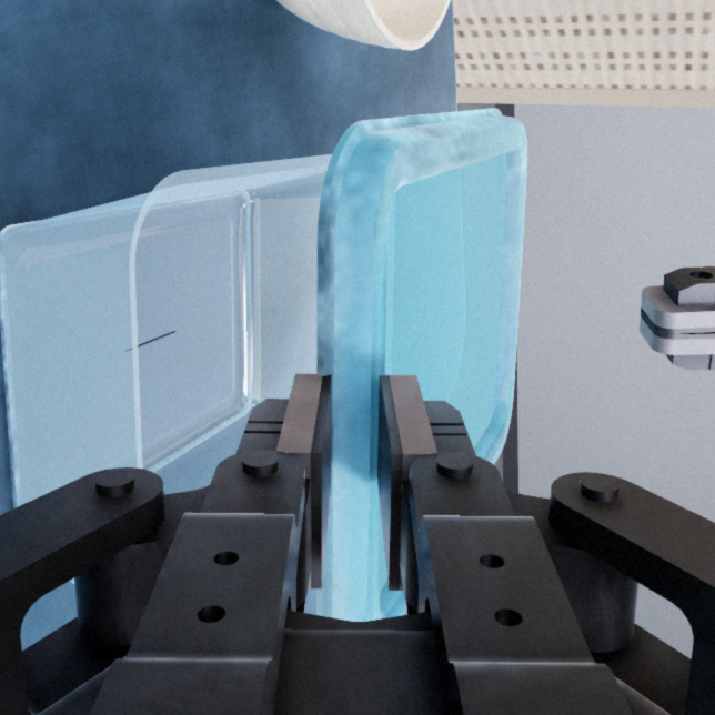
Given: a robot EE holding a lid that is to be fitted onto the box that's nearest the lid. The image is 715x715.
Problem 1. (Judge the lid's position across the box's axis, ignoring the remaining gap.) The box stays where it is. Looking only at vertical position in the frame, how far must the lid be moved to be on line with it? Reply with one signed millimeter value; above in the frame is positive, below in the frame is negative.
-11.8 mm

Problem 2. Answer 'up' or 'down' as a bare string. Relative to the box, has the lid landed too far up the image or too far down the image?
up

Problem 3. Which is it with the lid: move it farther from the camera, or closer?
Move it closer to the camera, 4.1 mm.
